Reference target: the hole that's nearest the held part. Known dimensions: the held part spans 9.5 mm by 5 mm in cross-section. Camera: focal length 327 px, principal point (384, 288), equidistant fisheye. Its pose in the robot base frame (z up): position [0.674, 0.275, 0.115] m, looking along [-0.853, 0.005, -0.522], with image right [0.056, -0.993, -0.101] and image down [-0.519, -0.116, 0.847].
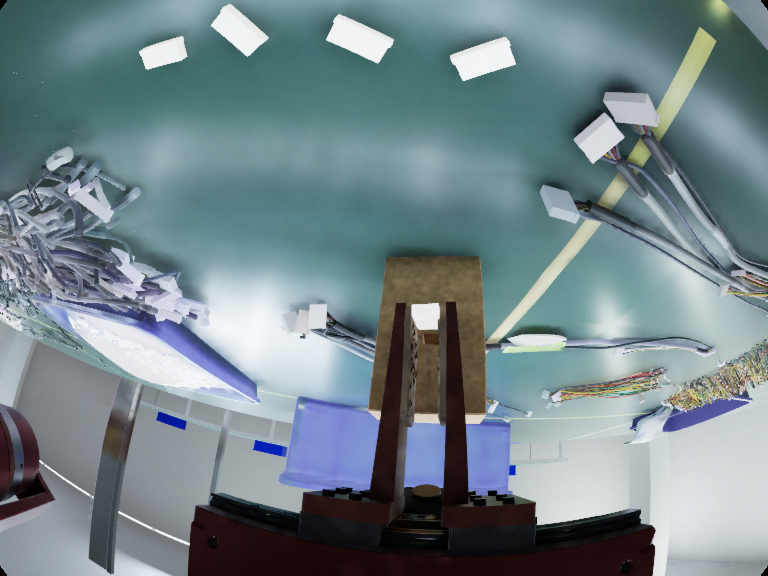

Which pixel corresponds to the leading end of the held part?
(428, 323)
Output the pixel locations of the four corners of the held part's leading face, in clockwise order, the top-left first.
(417, 318), (440, 317), (440, 329), (417, 330)
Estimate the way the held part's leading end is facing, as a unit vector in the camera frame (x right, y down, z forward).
[0.19, 0.33, 0.93]
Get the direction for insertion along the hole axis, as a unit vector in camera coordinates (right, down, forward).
[0.16, 0.53, 0.83]
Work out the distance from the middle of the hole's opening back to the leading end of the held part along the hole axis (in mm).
30 mm
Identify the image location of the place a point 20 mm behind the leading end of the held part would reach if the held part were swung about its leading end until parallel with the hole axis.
(426, 298)
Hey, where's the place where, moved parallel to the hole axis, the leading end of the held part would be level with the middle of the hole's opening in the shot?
(431, 350)
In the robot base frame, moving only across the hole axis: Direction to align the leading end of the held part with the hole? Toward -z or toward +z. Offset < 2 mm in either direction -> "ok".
-z
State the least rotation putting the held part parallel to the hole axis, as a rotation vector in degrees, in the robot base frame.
[-3, 13, -1]
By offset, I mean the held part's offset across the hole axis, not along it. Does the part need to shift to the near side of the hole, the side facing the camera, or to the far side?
far
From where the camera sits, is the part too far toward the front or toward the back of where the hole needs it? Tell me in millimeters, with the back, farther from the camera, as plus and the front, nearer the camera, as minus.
-6 mm
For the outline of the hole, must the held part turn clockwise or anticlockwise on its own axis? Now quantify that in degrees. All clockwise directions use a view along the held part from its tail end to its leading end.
clockwise, 2.6°
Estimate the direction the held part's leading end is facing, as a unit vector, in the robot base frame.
[-0.95, -0.22, -0.22]
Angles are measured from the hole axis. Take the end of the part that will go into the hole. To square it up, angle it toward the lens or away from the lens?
Toward the lens
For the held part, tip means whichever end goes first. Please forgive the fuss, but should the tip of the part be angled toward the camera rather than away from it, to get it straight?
Yes
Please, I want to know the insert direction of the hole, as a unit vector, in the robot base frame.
[-0.98, -0.22, 0.00]
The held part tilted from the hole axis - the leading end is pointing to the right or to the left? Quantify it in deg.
right, 1.9°
